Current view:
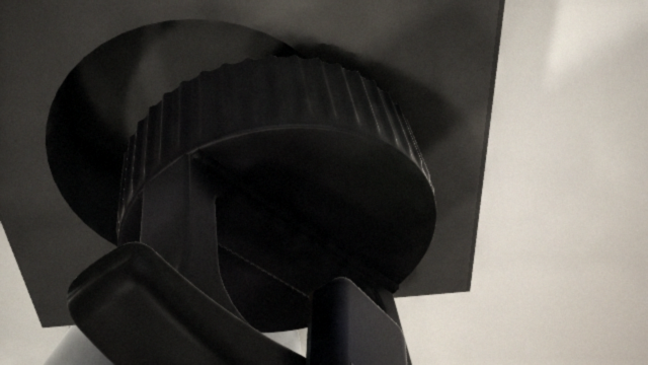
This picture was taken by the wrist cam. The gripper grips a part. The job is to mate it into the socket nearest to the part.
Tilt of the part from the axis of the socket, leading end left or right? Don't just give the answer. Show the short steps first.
Leading end at x=271, y=172
30 mm back along its center line: x=286, y=273
If it were straight, that would be at x=275, y=260
The difference has a component of 11.8 px right
At about 4.85 px/mm, that's 11.8 / 4.85 = 2.4 mm
Its rear end leans asin(2.4 / 30) = 5° that way, so its leading end points left
Final answer: Left
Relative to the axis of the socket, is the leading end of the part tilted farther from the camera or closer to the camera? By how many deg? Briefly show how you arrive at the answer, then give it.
Leading end at x=271, y=172
30 mm back along its center line: x=286, y=273
If it were straight, that would be at x=275, y=260
The difference has a component of 15.3 px farther from the camera
At about 3.53 px/mm, that's 15.3 / 3.53 = 4.3 mm
Its rear end leans asin(4.3 / 30) = 8° that way, so its leading end points closer to the camera
Final answer: 8 deg closer
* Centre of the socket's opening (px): x=203, y=158
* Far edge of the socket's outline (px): x=205, y=268
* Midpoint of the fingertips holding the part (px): x=302, y=341
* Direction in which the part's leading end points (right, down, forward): [-0.15, -0.72, 0.68]
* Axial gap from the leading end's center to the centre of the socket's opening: 5.9 mm
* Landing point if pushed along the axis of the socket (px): x=271, y=157
